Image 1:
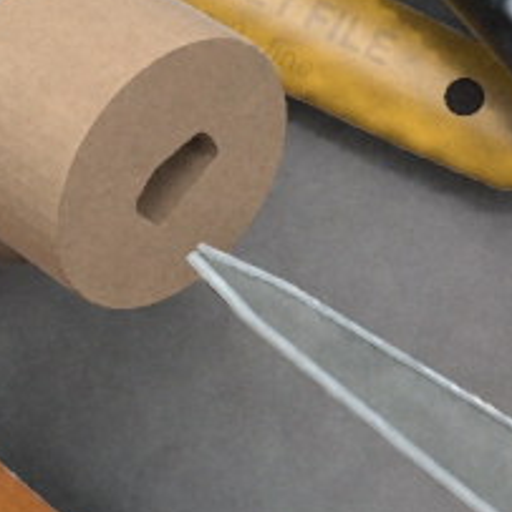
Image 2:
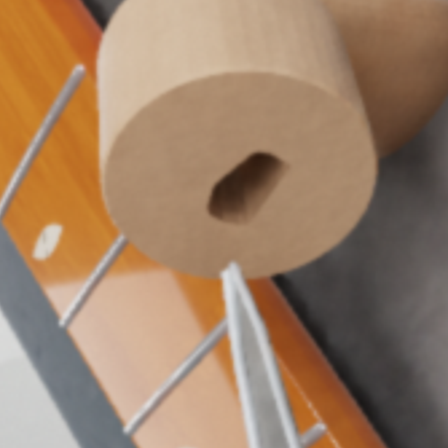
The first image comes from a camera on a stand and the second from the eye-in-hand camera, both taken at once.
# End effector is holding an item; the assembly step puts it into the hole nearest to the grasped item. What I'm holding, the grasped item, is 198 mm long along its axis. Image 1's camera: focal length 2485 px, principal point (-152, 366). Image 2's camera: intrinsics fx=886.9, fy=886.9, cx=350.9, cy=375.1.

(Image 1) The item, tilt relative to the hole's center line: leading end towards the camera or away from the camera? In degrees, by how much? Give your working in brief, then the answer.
Leading end at (194, 252)
30 mm back along its center line: (398, 396)
If it were straight, that would be at (390, 386)
The difference has a component of 13.4 px away from the camera
At about 5.2 px/mm, that's 13.4 / 5.2 = 2.6 mm
Its back end leans asin(2.6 / 30) = 5° that way, so its leading end points towards the camera
Answer: towards, 5°
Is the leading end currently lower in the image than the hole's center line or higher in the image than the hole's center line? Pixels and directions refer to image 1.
lower
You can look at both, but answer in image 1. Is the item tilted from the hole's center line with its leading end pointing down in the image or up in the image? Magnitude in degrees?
up, 1°
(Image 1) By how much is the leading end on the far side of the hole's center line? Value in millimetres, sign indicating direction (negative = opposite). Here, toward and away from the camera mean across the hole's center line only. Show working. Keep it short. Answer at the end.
Image 1: leading end at (194, 252), hole at (174, 176)
Image 2: leading end at (230, 268), hole at (243, 188)
Let g be the gap along the axis, d the offset away from image 1's camera, and s the offset downward in image 1
s ≈ 5.7 mm
In image 1 it looks 6.4 mm out along the axis: 0.79 g + 0.62 d - 0.01 s = 6.4
In image 2 it looks -3.2 mm across the axis (right is positive): 0.87 d - 0.48 s = -3.2
Solving: g = 8.6 mm, d = -0.5 mm
Answer: -0.5
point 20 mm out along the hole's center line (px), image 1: (298, 257)
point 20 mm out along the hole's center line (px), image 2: (263, 310)
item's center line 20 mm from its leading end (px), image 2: (261, 405)
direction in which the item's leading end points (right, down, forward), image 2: [-0.25, -0.82, 0.52]
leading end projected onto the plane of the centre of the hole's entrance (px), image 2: (223, 219)
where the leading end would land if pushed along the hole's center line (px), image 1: (142, 217)
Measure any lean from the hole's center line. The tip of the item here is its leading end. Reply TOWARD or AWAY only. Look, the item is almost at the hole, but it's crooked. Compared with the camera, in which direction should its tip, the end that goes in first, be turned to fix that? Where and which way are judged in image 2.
AWAY
